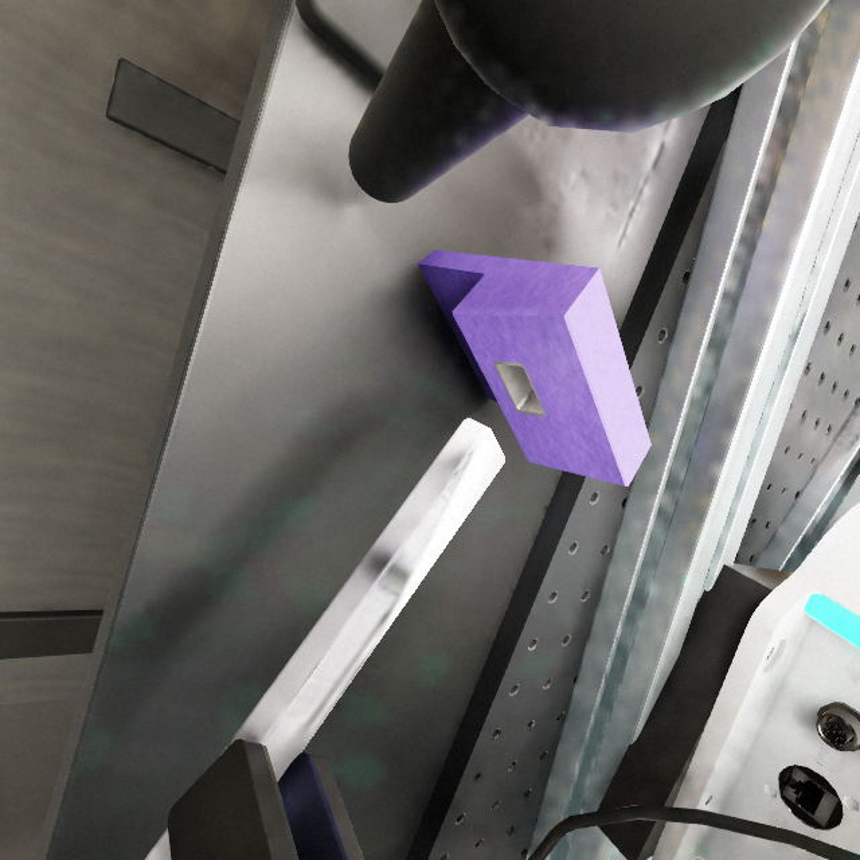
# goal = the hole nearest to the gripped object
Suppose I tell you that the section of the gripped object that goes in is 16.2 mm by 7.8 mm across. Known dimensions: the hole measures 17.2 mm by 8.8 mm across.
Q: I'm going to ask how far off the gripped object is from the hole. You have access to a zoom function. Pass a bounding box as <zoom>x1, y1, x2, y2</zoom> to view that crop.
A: <zoom>300, 280, 620, 600</zoom>
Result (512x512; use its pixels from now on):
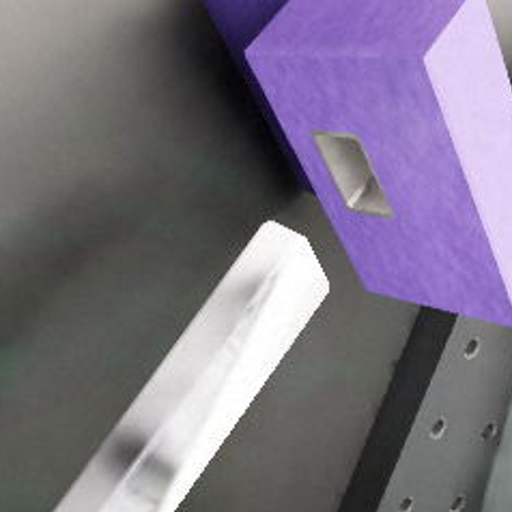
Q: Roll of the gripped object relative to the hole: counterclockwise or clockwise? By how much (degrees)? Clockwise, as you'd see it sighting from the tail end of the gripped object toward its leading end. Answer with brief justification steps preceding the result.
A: Across its leading end, its midline runs from (283,239) to (321,258)
Matched to the hole, that would run from (285,242) to (319,256)
So it's rolled about 11° clockwise
=> Clockwise, 11 deg
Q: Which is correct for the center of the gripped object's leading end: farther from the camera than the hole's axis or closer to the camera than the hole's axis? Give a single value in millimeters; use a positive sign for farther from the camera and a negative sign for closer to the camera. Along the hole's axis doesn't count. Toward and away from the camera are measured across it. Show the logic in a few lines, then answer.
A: Leading end at (302,249), hole at (353,175)
Gap along the axis ≈ 16.4 mm
Pushed straight in, it lands at (355,177)
Its miss has a component of 0.3 px farther from the camera
Scale that way ≈ 3.28 px/mm
Offset = 0.3 / 3.28 = 0.1 mm
=> 0.1
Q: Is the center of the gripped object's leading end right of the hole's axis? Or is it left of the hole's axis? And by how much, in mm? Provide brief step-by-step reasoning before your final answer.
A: Leading end at (302,249), hole at (353,175)
Gap along the axis ≈ 16.4 mm
Pushed straight in, it lands at (355,177)
Its miss has a component of 2.8 px right
Scale that way ≈ 6.07 px/mm
Offset = 2.8 / 6.07 = 0.5 mm
=> Right, 0.5 mm
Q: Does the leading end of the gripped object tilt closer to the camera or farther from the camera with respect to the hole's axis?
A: Closer
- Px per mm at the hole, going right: 6.1
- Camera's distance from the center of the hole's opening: 14.3 cm
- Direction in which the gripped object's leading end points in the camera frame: [0.59, -0.79, 0.19]
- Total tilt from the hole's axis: 12 deg
